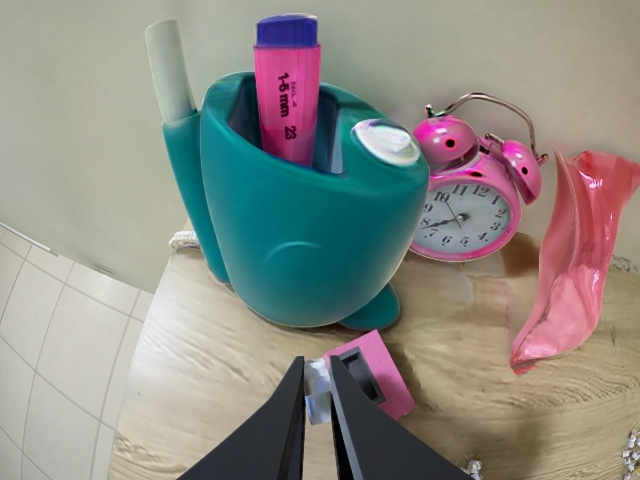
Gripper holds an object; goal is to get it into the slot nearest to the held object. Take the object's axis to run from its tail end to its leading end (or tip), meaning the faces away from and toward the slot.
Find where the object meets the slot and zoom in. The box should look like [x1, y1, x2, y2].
[190, 260, 410, 480]
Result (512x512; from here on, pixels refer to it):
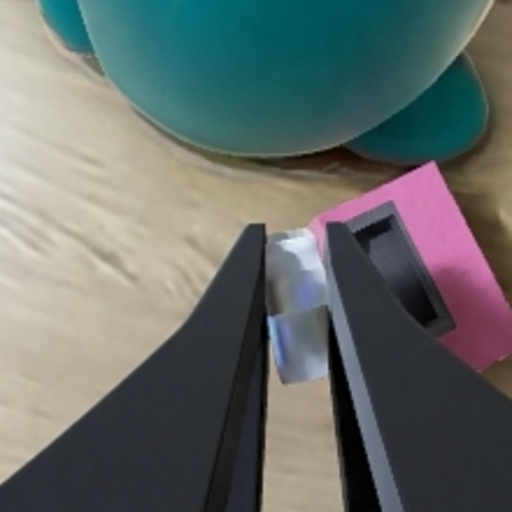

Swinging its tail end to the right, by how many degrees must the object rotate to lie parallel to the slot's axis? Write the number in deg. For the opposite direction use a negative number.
-5

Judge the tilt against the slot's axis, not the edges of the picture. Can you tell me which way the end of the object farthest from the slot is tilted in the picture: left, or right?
Right

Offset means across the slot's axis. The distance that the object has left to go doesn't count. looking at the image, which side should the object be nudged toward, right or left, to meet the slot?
right

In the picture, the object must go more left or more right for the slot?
More right

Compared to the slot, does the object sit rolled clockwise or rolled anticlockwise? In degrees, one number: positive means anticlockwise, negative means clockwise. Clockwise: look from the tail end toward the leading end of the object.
-13

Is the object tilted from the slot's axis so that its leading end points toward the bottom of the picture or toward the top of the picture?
up

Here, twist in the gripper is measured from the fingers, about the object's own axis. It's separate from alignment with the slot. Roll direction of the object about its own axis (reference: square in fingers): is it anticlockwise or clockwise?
anticlockwise

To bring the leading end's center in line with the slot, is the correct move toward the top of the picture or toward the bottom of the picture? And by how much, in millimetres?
4 mm up

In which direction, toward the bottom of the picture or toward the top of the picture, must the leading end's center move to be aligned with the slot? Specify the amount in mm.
4 mm up
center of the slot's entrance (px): (397, 277)
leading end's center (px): (292, 301)
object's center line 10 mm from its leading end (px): (302, 319)
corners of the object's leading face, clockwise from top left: (250, 237), (308, 226), (332, 359), (277, 371)
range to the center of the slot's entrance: 14.7 cm
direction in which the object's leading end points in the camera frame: [-0.16, 0.22, 0.96]

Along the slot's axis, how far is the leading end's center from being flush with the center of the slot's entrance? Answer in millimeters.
Unclear when looking along the axis: roughly 20 to 36 mm. A side view would help.
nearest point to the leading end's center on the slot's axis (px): (429, 273)
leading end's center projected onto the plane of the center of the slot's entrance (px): (285, 299)
